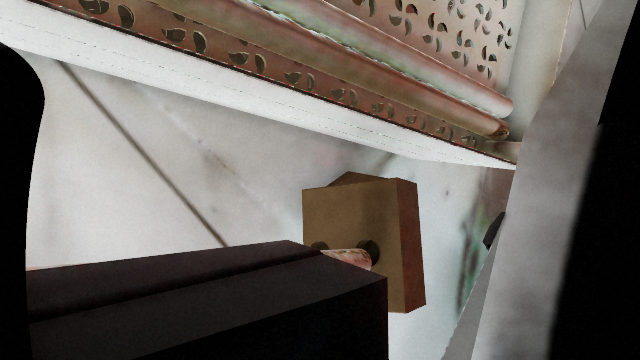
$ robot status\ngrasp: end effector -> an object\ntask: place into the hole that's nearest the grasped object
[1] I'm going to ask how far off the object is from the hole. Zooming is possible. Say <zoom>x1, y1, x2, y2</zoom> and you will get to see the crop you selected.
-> <zoom>310, 230, 410, 330</zoom>
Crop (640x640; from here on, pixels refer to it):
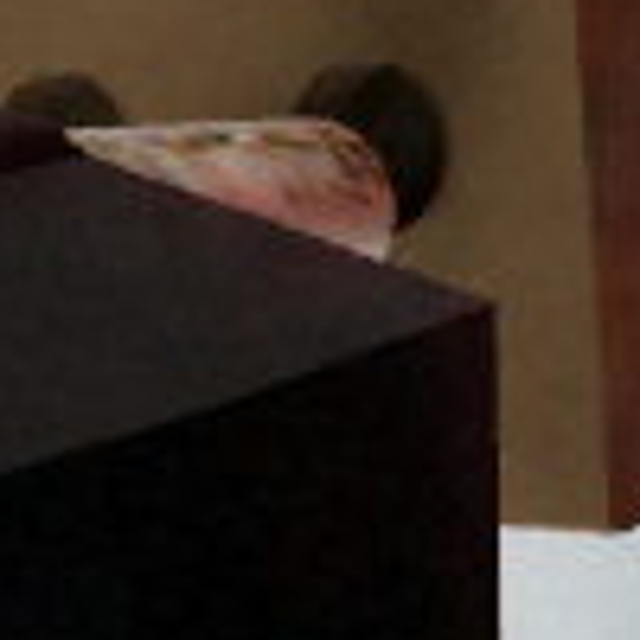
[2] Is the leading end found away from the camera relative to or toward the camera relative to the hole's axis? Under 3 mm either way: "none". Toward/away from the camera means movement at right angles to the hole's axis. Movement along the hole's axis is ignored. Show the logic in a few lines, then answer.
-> Leading end at (316, 207), hole at (364, 146)
Gap along the axis ≈ 13.9 mm
Pushed straight in, it lands at (388, 197)
Its miss has a component of 16.5 px toward the camera
Scale that way ≈ 9.82 px/mm
Offset = 16.5 / 9.82 = 1.7 mm
Answer: none
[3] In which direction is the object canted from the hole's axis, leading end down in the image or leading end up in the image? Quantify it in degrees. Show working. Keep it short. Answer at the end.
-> Leading end at (316, 207)
10 mm back along its center line: (261, 213)
If it were straight, that would be at (259, 214)
The difference has a component of 0.6 px up in the image
At about 12.34 px/mm, that's 0.6 / 12.34 = 0.0 mm
Its tail end leans asin(0.0 / 10) = 0° that way
Answer: 0°
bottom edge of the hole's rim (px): (376, 237)
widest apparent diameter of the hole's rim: 182 px
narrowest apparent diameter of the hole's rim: 158 px
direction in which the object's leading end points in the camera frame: [0.54, 0.12, 0.83]
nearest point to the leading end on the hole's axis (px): (292, 153)
